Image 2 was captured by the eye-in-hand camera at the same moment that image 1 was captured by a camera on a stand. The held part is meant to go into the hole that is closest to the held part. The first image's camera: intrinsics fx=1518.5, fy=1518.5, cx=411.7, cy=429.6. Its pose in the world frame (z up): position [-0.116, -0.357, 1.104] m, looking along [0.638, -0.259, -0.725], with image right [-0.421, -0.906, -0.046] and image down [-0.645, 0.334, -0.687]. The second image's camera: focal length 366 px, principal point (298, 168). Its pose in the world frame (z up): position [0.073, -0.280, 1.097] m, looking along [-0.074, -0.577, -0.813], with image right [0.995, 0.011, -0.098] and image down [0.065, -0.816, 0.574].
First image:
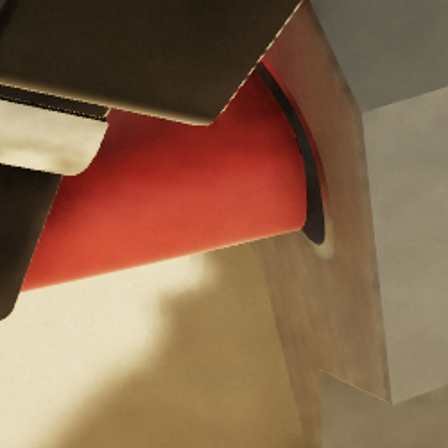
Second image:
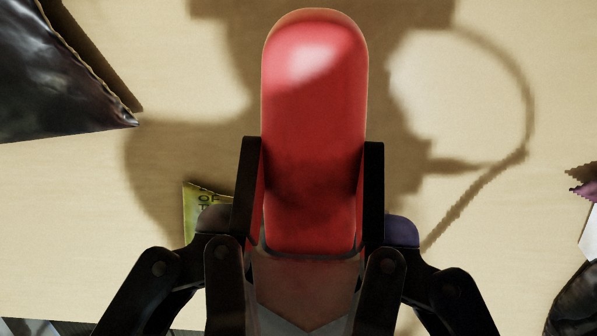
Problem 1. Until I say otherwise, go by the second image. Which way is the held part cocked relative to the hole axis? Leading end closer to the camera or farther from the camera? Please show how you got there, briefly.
If it were straight, the held part would be seen about 44° from end-on
It's seen about 38° from end-on
Its rear end leans 44 - 38 = 6° closer to the camera, so its leading end points farther from the camera
Answer: farther
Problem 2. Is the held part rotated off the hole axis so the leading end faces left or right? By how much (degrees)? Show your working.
Leading end at (309, 238)
50 mm back along its center line: (311, 158)
If it were straight, that would be at (313, 151)
The difference has a component of 1.2 px left
At about 2.5 px/mm, that's 1.2 / 2.5 = 0.5 mm
Its rear end leans asin(0.5 / 50) = 1° that way, so its leading end points right
Answer: right, 1°
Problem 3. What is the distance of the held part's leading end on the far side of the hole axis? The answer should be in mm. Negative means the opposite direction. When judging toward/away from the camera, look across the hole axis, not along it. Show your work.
The second image: leading end at (309, 238), hole at (310, 239)
The first image: leading end at (256, 124), hole at (262, 122)
Let g be the gap along the axis, d the offset away from the second image's camera, and s the offset to the right in the second image
s ≈ -0.5 mm
In the second image it looks 0.5 mm out along the axis: 0.69 g + 0.72 d = 0.5
In the first image it looks 0.9 mm out along the axis: 0.97 g + 0.13 d + 0.19 s = 0.9
Solving: g = 1.1 mm, d = -0.3 mm
Answer: -0.3
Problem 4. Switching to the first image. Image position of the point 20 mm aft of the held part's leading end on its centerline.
(126, 152)
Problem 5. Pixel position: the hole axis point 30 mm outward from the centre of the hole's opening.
(68, 180)
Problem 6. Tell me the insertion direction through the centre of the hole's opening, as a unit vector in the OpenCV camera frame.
[0.91, -0.33, 0.26]
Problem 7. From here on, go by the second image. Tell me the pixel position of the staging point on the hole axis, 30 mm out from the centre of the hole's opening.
(312, 191)
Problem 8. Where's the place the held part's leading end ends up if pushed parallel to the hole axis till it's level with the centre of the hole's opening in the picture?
(309, 240)
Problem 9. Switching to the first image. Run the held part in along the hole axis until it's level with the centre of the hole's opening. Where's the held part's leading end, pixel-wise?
(263, 121)
